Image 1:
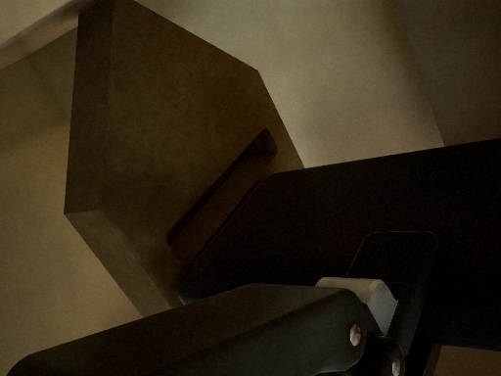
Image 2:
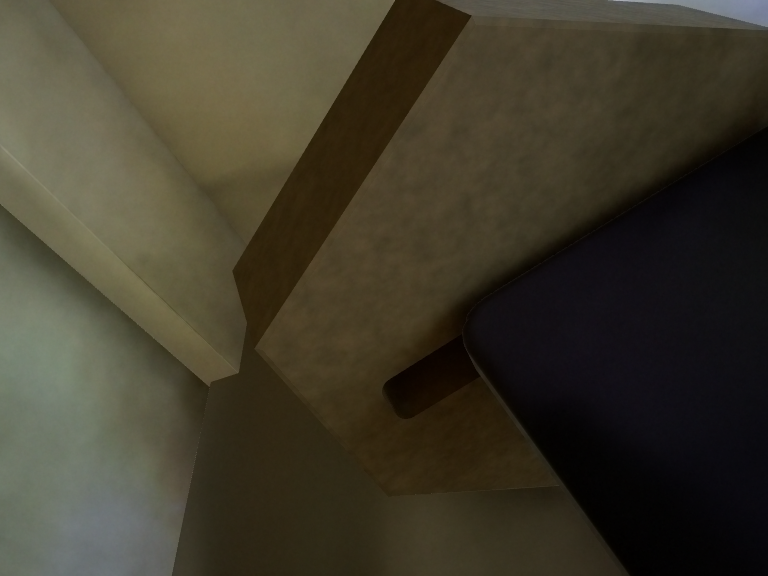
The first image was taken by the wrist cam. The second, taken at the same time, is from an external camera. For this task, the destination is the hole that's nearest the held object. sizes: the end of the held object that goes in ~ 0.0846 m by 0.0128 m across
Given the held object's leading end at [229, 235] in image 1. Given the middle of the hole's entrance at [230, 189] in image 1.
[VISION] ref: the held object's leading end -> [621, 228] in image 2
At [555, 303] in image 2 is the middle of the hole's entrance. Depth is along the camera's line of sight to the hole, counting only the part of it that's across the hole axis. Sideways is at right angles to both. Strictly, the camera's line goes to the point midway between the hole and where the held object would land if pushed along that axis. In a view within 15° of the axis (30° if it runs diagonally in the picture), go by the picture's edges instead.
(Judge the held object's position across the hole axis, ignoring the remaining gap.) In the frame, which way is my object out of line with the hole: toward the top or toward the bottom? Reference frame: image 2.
top
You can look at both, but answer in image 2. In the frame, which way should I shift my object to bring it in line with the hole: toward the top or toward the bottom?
bottom
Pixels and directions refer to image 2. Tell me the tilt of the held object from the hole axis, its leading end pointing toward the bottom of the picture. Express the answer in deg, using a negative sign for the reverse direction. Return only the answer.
0
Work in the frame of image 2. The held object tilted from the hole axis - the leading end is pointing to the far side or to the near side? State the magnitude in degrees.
near side, 1°
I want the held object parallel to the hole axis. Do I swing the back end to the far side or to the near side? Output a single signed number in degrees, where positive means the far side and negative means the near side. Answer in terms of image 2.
-1
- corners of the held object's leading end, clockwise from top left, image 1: [263, 177], [273, 195], [186, 306], [172, 285]
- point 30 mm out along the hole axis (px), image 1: [280, 183]
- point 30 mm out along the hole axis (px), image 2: [646, 394]
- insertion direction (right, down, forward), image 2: [-0.35, -0.56, 0.75]
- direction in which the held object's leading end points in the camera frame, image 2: [-0.36, -0.56, 0.74]
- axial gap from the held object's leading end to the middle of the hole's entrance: 3.0 mm
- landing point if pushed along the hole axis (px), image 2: [612, 221]
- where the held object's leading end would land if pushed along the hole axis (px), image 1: [224, 235]
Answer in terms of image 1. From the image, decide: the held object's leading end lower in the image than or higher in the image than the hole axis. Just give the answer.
lower
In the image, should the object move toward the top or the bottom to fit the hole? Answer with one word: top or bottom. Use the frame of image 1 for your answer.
top
